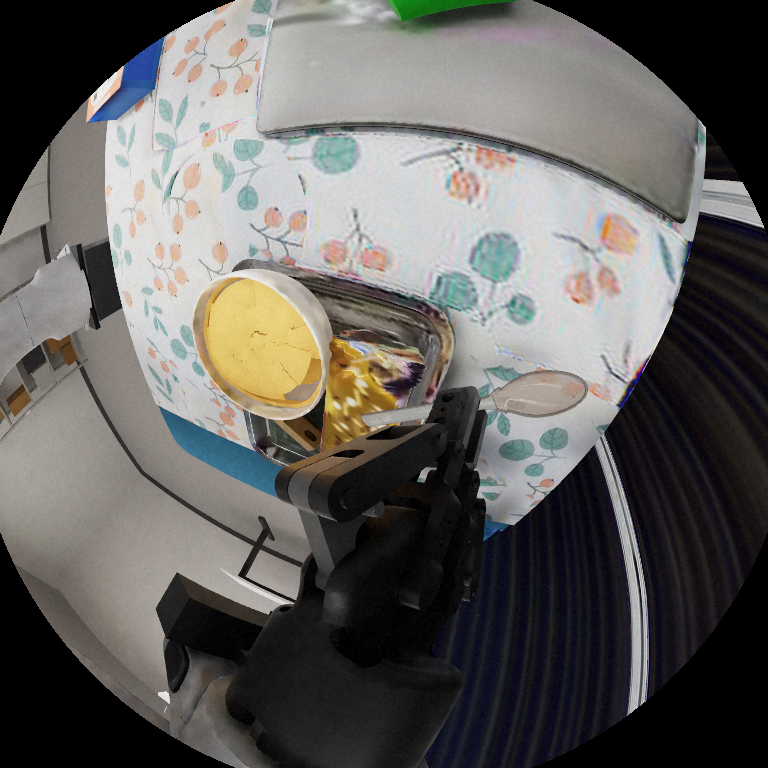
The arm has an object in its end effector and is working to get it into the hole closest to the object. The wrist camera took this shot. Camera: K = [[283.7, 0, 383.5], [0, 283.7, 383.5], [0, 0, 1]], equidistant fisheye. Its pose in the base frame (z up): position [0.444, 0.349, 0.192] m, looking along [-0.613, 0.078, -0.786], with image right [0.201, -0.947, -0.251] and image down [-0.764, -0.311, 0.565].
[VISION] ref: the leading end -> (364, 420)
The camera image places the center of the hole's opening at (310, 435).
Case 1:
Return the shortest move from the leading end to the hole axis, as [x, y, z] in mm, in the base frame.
[1.4, 1.6, -1.0]

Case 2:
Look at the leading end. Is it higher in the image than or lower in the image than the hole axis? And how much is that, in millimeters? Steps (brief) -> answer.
Leading end at (364, 420), hole at (310, 435)
Gap along the axis ≈ 97.4 mm
Pushed straight in, it lands at (311, 437)
Its miss has a component of 2.4 px down in the image
Scale that way ≈ 1.03 px/mm
Offset = 2.4 / 1.03 = 2.3 mm
Answer: lower, 2.3 mm

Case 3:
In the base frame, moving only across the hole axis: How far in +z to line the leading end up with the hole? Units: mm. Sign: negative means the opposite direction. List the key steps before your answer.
Move down in the image ≈ -2.3 mm, along [-0.60, -0.61, 0.52]
Move away from the camera ≈ -0.3 mm, along [-0.09, -0.59, -0.80]
z: -2.3 × 0.52 + -0.3 × -0.8 = -1.0 mm
Answer: -1.0

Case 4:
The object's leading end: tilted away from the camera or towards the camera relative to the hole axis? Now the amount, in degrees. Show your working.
If it were straight, the object would be seen about 34° from end-on
It's seen about 50° from end-on
Its back end leans 50 - 34 = 16° away from the camera, so its leading end points towards the camera
Answer: towards, 16 degrees

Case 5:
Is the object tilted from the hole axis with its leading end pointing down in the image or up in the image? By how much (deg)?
up, 9 degrees

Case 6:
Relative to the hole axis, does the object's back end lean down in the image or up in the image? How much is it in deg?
down, 9 degrees

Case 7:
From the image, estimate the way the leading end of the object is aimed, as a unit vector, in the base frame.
[-0.64, 0.75, -0.15]

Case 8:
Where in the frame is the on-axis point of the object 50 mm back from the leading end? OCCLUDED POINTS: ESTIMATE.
(430, 412)

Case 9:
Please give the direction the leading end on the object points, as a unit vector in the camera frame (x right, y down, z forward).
[-0.80, 0.17, 0.57]

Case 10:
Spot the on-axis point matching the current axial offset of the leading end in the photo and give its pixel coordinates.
(363, 417)

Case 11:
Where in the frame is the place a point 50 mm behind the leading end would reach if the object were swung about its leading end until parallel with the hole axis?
(413, 404)
